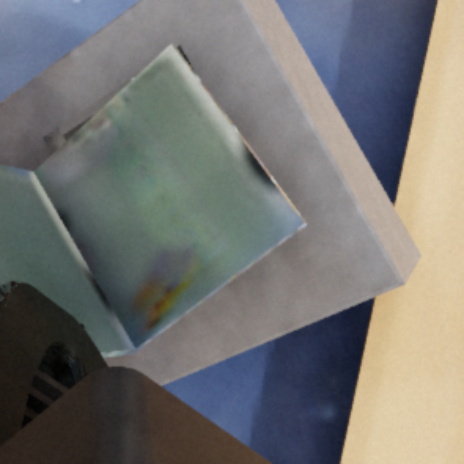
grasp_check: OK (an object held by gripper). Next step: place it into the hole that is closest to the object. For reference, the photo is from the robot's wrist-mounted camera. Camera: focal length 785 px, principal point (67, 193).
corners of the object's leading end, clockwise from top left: (32, 179), (175, 46), (307, 224), (132, 354)
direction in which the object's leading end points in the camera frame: [0.56, 0.12, 0.82]

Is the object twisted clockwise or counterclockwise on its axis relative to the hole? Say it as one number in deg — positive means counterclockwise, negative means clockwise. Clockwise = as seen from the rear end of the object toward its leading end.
+11

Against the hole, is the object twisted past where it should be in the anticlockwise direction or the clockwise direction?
anticlockwise
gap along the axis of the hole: 3.02 cm

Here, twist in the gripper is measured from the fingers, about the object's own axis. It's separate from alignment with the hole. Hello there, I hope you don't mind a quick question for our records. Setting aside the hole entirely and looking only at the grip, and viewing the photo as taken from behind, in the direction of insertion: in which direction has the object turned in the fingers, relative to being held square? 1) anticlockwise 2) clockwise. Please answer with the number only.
2

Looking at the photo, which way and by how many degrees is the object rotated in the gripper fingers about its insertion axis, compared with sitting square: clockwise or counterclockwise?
clockwise, 2°
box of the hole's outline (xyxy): [42, 45, 276, 296]
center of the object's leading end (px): (154, 199)

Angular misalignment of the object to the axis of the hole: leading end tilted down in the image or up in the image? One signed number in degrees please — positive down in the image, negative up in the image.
+14

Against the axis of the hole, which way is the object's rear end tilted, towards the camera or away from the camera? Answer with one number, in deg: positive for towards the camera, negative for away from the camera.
-1
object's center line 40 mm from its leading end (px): (36, 171)
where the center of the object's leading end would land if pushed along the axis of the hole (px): (206, 182)

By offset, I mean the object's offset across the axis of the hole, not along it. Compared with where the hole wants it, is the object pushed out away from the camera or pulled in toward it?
Pulled in

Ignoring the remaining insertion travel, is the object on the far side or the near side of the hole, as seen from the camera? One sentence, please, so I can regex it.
It is on the near side.
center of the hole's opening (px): (151, 176)
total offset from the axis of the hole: 1.41 cm
